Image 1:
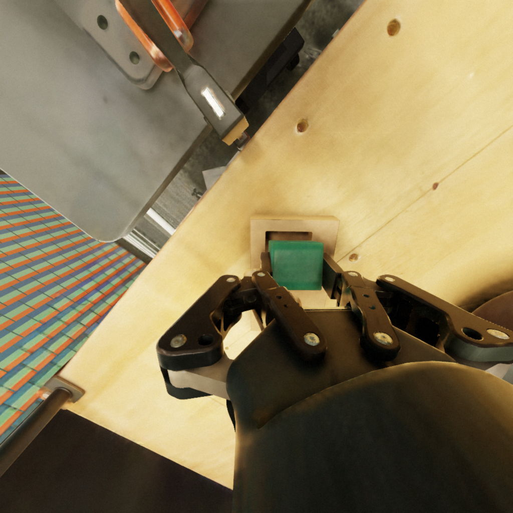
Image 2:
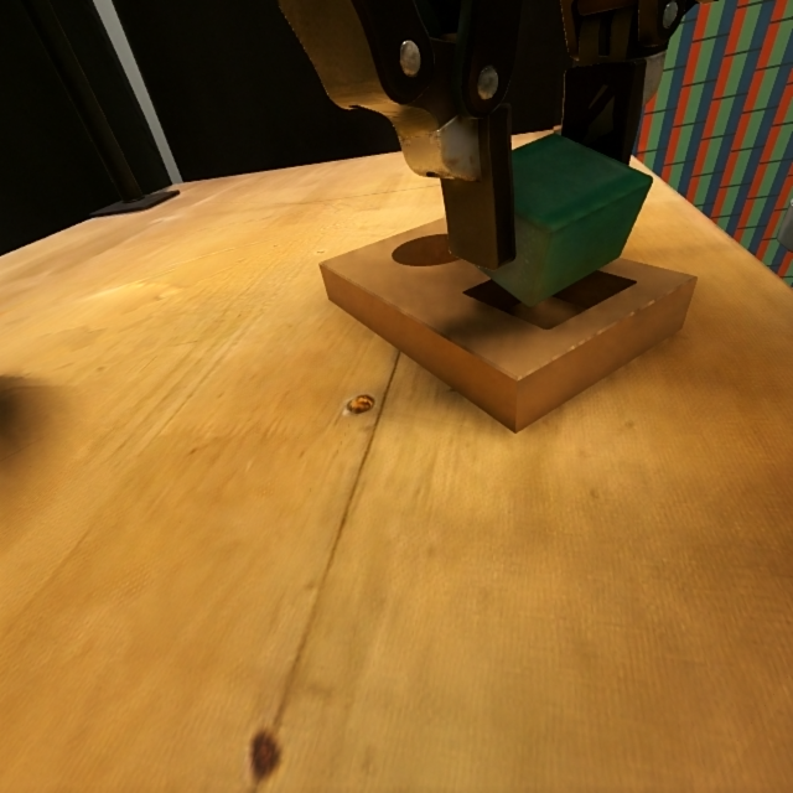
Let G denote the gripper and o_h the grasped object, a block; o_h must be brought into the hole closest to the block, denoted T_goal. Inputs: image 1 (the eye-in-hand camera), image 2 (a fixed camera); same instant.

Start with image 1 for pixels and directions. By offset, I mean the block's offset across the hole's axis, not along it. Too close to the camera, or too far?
Too far.
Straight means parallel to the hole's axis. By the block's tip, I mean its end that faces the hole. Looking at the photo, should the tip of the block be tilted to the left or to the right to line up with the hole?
To the right.
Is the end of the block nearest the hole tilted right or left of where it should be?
left
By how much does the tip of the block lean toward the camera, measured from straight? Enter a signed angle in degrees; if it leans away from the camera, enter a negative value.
-15°
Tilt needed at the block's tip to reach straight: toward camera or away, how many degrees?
Toward, 15°
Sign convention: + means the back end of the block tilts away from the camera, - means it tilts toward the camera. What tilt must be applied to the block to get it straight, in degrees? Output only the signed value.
+15
